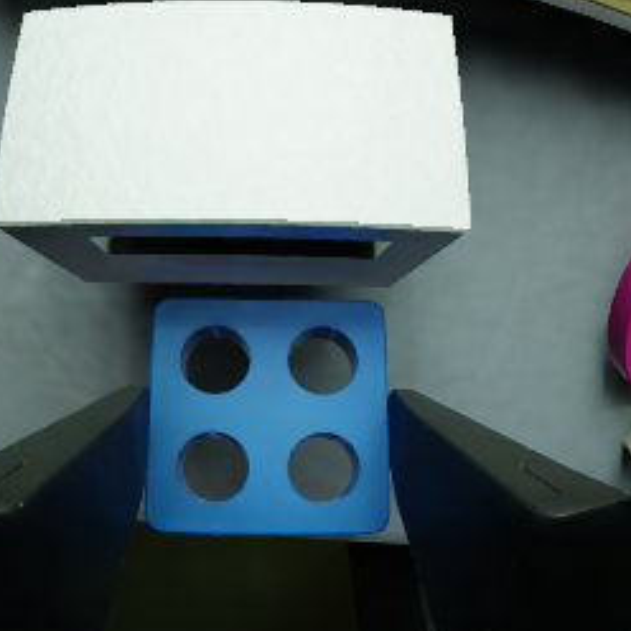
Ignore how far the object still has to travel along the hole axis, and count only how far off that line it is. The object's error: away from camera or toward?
Away from the camera.

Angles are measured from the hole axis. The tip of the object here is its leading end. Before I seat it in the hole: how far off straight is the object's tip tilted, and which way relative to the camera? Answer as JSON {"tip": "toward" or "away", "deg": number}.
{"tip": "away", "deg": 10.3}

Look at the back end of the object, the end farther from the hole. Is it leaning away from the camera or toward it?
Toward it

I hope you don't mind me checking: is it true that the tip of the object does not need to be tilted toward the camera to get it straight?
No

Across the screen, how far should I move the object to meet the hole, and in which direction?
6 mm to the left
